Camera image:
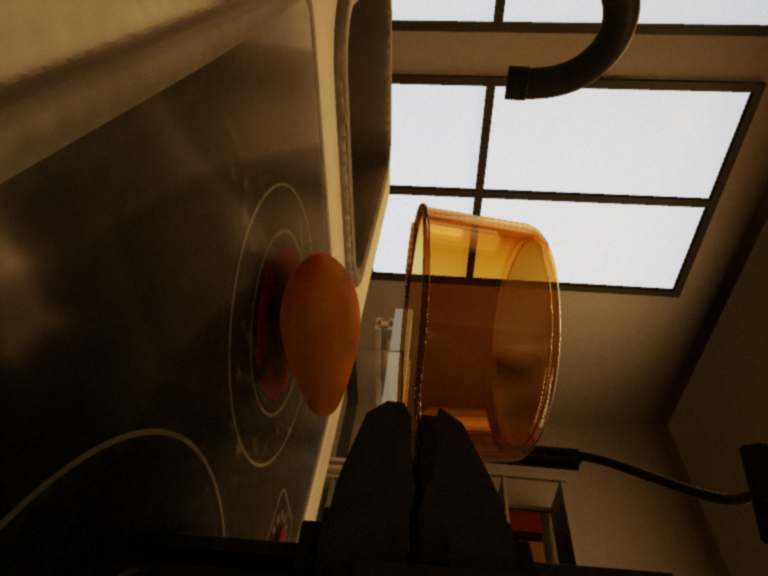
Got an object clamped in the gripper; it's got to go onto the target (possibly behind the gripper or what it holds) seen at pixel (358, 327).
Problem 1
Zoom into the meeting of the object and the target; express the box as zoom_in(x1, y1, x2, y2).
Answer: zoom_in(230, 140, 660, 570)
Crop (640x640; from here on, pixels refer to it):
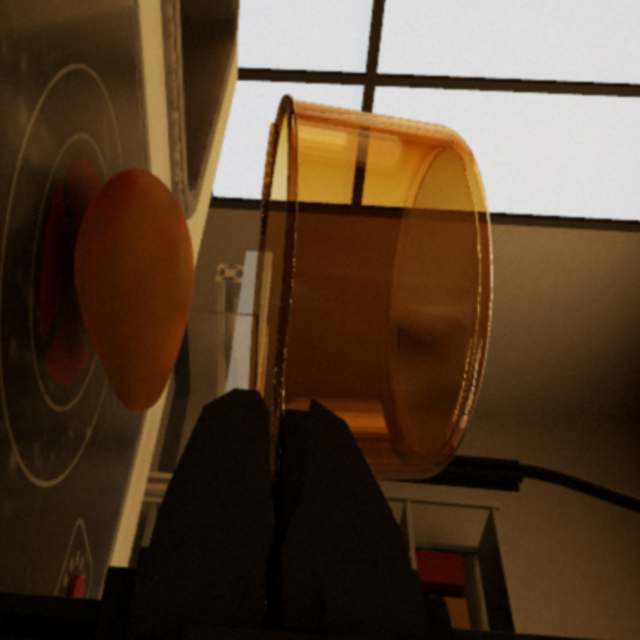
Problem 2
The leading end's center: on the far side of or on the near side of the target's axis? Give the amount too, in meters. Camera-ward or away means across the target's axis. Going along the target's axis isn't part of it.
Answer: Unclear from this view: probably between 0.003 m to the far side and 0.014 m to the far side. I'd look again from closer, or from another side.
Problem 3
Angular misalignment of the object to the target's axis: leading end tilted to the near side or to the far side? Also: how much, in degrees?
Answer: 6.0° to the near side
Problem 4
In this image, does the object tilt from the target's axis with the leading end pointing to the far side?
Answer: no
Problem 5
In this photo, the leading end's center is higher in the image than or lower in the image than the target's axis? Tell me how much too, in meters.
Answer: 0.000 m
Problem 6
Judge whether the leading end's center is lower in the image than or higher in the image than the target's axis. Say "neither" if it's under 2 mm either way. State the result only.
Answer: neither
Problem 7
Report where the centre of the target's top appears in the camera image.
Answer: [191, 279]
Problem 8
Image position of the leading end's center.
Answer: [265, 284]
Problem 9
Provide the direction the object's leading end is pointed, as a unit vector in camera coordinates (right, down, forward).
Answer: [-1.00, -0.09, -0.01]
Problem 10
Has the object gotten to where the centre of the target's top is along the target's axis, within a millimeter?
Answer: no
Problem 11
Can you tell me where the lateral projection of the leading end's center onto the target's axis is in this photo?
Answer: [264, 284]
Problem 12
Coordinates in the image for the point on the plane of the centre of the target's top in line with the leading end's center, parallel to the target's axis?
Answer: [195, 280]
